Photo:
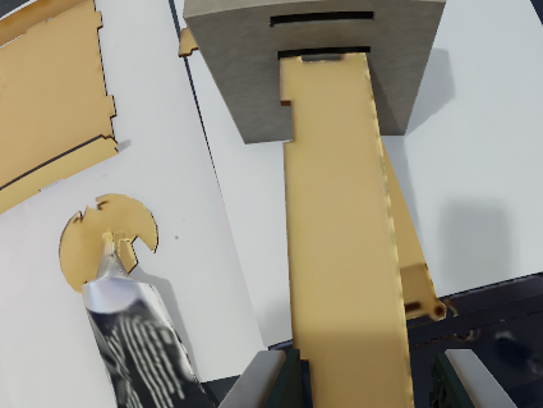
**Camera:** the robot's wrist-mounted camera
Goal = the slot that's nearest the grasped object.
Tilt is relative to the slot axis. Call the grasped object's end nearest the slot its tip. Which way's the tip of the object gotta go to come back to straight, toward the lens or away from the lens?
Toward
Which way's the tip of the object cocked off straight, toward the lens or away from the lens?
Away
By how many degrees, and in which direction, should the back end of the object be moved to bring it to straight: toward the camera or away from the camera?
12°, away from the camera
